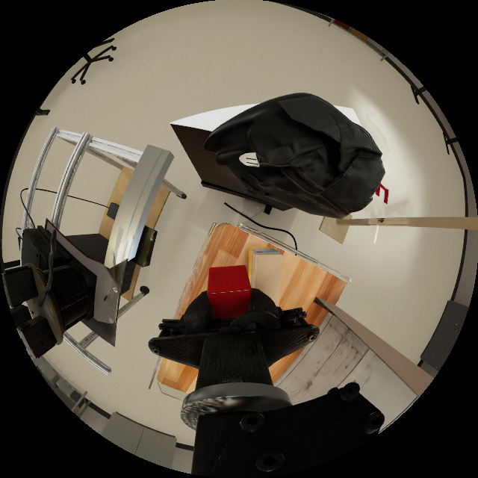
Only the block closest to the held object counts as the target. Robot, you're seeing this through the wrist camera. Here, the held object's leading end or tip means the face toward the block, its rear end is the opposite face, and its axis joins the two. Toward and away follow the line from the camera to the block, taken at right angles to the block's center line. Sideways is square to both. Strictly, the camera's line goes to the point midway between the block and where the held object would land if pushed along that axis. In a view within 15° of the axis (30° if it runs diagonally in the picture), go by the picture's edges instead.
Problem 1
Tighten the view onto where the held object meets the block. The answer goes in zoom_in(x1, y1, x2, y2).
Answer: zoom_in(160, 210, 330, 380)
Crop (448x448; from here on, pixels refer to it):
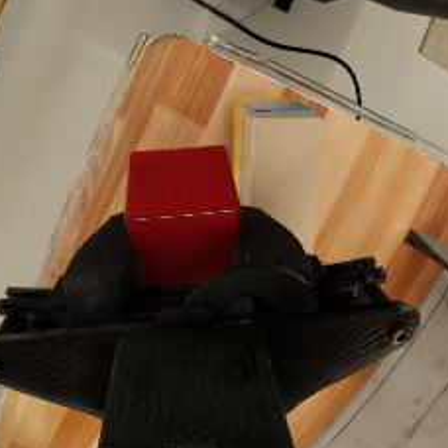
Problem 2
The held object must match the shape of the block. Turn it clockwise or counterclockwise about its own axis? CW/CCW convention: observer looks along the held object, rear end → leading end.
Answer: Clockwise
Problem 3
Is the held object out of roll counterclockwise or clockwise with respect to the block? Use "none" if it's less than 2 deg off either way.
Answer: Counterclockwise
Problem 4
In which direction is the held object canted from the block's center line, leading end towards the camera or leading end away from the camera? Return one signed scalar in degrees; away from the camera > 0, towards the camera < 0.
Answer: -22
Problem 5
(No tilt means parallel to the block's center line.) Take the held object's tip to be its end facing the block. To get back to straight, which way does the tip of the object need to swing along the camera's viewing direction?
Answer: Away from the camera
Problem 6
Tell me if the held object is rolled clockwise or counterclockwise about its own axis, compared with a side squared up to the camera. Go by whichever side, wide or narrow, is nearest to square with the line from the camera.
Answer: Counterclockwise
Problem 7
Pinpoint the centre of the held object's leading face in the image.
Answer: (185, 215)
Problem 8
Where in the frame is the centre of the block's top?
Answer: (284, 190)
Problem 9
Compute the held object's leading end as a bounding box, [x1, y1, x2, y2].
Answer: [129, 141, 230, 271]
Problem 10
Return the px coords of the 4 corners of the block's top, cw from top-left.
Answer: (251, 118), (323, 117), (313, 254), (246, 258)
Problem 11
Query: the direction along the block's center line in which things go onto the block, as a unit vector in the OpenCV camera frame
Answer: [-0.06, -0.07, 1.00]
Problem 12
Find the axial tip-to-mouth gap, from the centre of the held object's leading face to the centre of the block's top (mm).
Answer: 21.1 mm
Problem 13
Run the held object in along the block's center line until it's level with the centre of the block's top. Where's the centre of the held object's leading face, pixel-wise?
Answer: (185, 195)
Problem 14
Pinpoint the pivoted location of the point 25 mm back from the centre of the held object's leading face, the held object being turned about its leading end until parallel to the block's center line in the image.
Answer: (187, 247)
